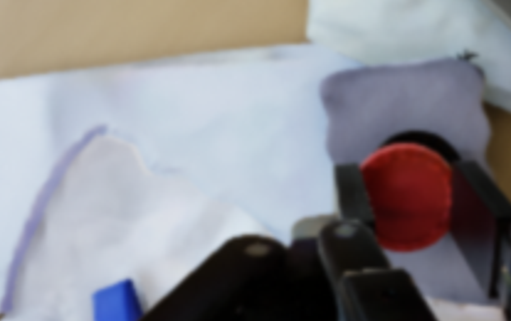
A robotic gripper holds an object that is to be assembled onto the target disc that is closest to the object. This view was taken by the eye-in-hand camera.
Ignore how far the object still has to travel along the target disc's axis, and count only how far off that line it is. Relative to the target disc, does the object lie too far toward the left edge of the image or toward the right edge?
It lies too far toward the left edge.
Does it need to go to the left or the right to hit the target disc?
right
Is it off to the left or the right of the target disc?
left
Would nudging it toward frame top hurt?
No
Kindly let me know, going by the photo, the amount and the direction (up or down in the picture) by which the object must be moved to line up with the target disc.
Up, 4.0 mm
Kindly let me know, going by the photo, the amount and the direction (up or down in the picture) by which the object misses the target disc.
Down, 4.0 mm
